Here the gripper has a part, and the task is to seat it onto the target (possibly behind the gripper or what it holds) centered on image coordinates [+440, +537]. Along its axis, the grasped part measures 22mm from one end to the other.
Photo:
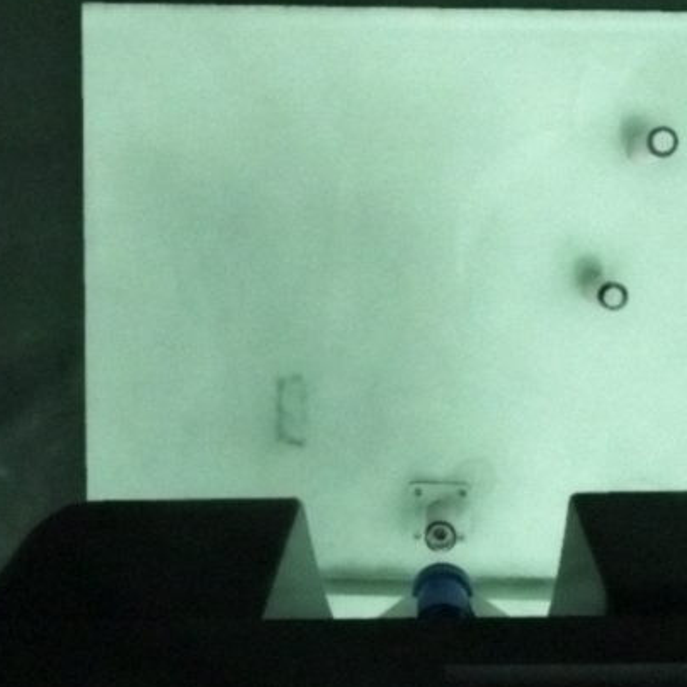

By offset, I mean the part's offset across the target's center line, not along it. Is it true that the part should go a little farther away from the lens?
No
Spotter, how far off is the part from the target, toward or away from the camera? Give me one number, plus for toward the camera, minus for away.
-4.0 mm
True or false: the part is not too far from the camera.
False
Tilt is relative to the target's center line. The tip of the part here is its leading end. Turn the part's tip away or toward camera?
away
